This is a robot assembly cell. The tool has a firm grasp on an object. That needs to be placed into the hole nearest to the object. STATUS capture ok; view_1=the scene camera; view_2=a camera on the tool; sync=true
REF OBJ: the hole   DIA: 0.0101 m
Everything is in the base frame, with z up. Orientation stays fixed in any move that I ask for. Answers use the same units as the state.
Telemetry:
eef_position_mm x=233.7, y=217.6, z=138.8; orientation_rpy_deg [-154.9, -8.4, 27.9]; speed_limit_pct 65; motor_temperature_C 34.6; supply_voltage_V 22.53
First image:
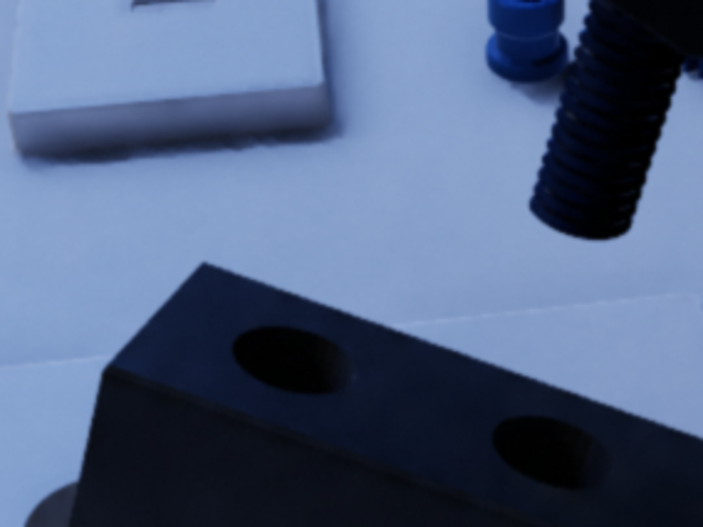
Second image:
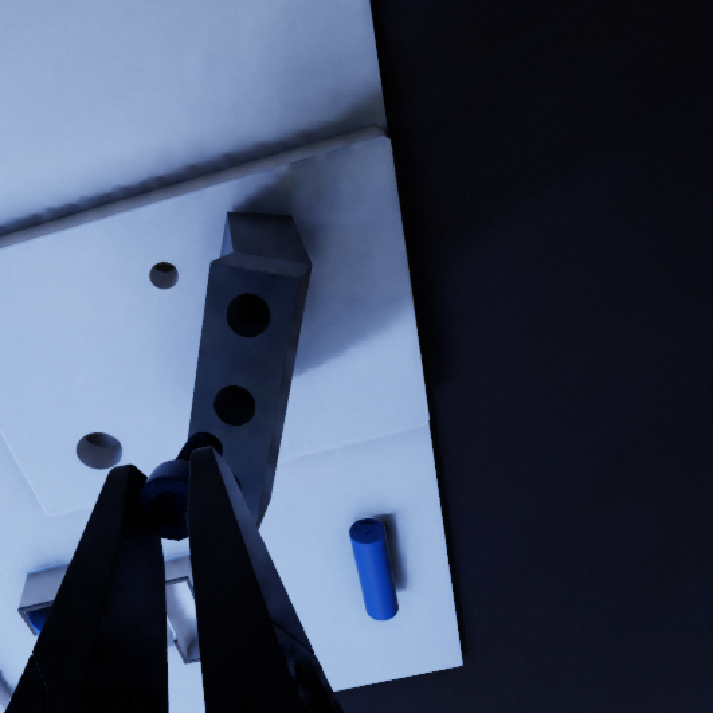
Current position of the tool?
x=233.7, y=217.6, z=138.8
